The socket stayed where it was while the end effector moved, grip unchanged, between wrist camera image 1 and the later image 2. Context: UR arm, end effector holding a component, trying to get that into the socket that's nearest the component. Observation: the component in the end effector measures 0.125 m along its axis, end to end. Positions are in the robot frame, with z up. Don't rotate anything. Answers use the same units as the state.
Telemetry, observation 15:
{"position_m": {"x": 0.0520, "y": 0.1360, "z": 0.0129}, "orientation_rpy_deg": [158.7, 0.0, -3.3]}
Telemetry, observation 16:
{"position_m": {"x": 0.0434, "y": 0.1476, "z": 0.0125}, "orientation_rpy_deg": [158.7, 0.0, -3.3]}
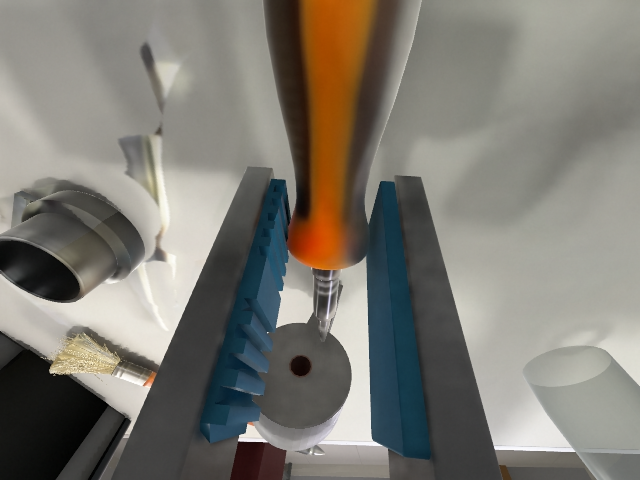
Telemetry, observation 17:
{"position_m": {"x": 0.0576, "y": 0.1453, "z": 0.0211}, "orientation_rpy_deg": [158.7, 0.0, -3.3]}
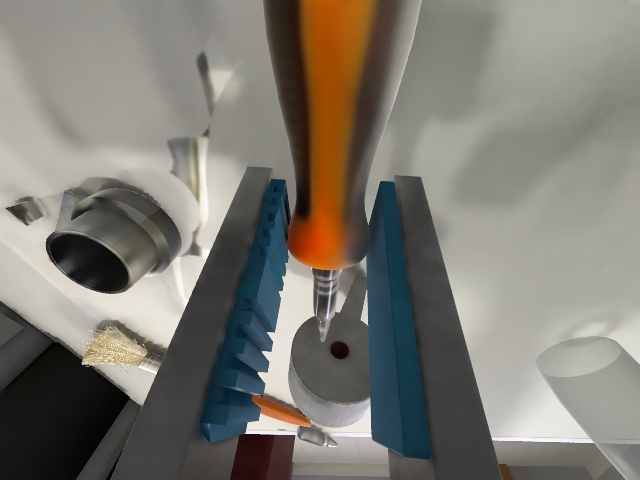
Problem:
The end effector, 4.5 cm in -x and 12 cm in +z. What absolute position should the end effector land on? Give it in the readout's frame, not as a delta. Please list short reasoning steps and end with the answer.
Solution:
Now at {"x": 0.0576, "y": 0.1453, "z": 0.0211}
Move by {"x": -0.0450, "y": 0.0000, "z": 0.1200}
x: 0.0576 - 0.0450 = 0.0126
y: 0.1453 + 0.0000 = 0.1453
z: 0.0211 + 0.1200 = 0.1411
Final answer: {"x": 0.0126, "y": 0.1453, "z": 0.1411}
